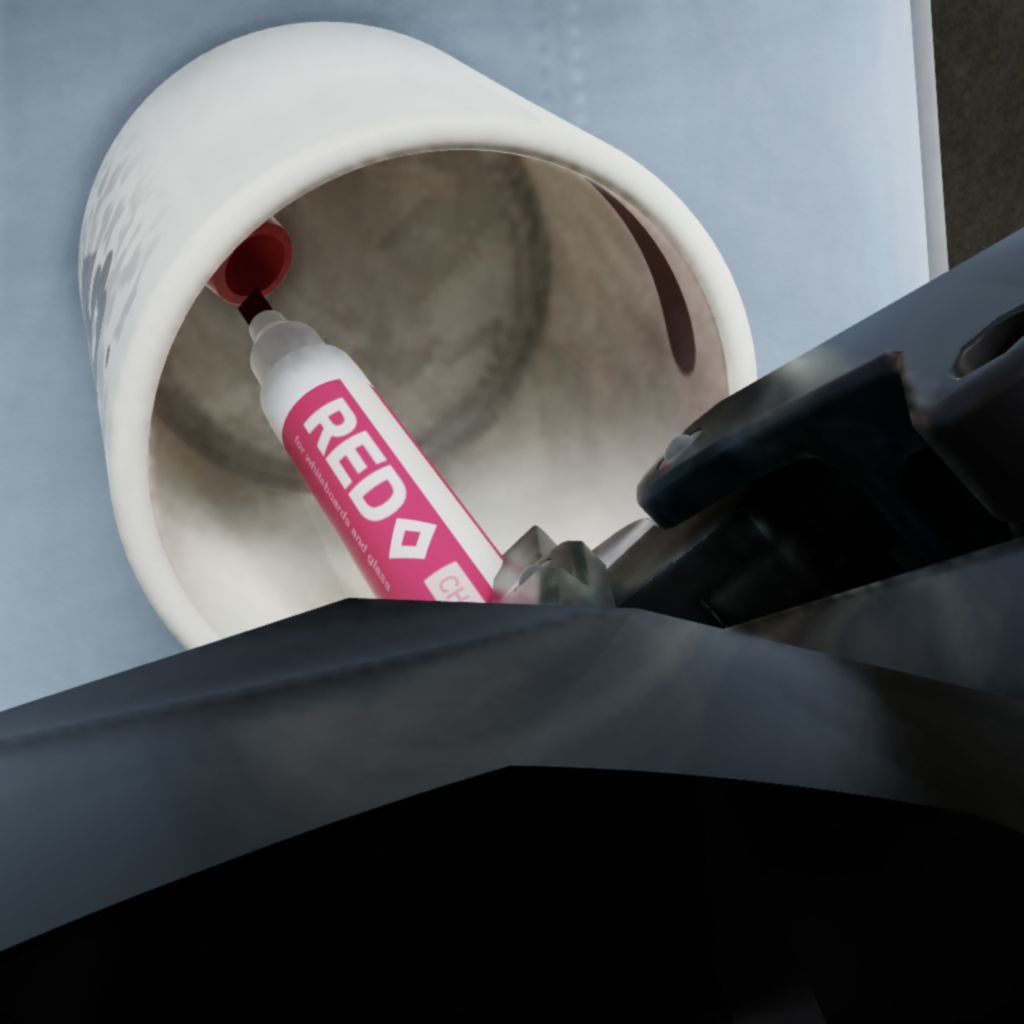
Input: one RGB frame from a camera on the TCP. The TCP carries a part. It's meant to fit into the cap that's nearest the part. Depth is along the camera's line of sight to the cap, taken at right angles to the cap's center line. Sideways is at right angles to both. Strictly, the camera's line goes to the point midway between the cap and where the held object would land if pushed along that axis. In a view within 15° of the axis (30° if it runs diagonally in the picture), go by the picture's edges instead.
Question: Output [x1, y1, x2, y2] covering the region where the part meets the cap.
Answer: [100, 110, 440, 450]
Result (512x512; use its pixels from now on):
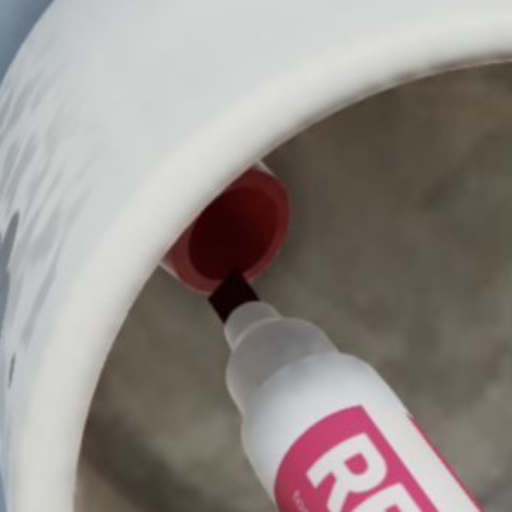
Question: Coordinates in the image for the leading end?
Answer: (230, 285)
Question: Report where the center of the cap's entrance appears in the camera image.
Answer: (234, 234)
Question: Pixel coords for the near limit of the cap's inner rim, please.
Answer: (205, 207)
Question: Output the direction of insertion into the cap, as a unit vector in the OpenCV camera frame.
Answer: [-0.66, -0.60, 0.44]
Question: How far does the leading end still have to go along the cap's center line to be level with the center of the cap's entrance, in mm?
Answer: 11 mm
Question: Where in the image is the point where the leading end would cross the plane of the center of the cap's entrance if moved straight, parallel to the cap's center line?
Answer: (174, 233)
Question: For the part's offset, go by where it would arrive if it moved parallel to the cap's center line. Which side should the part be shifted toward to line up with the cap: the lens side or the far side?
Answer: the far side
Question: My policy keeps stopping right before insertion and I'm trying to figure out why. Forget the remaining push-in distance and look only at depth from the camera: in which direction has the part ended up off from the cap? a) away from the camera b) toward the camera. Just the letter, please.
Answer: b
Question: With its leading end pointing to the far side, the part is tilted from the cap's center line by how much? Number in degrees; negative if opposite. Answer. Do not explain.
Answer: 11
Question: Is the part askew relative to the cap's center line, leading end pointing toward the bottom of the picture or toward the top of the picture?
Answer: Up
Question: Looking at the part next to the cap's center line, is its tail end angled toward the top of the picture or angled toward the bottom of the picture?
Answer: Down
